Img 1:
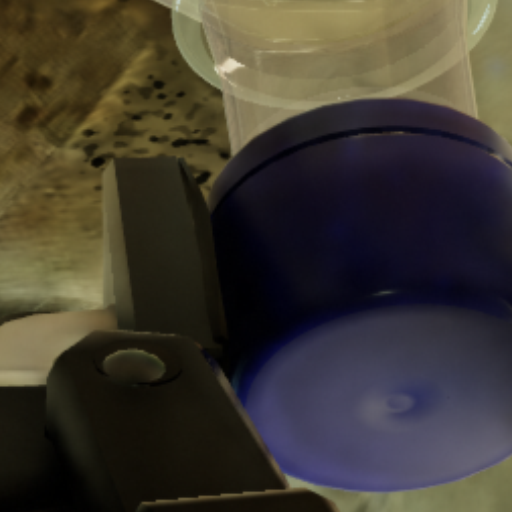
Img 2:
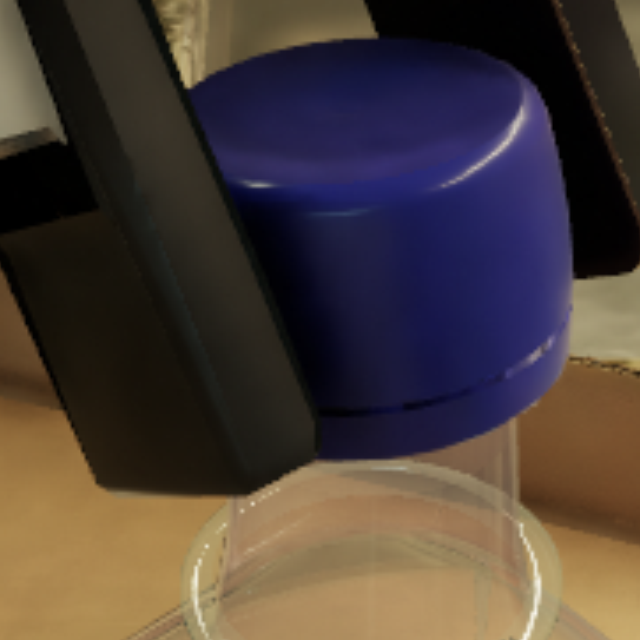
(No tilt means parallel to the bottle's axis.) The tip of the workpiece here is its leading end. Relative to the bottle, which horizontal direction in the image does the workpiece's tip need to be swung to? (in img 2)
Left
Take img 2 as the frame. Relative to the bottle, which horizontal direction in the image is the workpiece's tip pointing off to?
Right
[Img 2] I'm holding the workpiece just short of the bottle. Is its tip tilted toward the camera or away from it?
Toward the camera.
